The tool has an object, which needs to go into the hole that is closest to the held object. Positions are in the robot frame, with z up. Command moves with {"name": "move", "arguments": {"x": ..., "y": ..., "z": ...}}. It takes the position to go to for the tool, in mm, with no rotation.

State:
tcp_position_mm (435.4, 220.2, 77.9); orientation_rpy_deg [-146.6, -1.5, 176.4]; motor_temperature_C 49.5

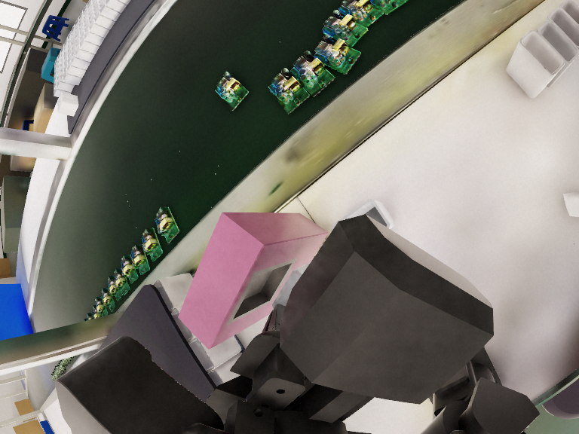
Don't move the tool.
{"name": "move", "arguments": {"x": 435.4, "y": 220.2, "z": 77.9}}

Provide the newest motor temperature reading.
49.5 C
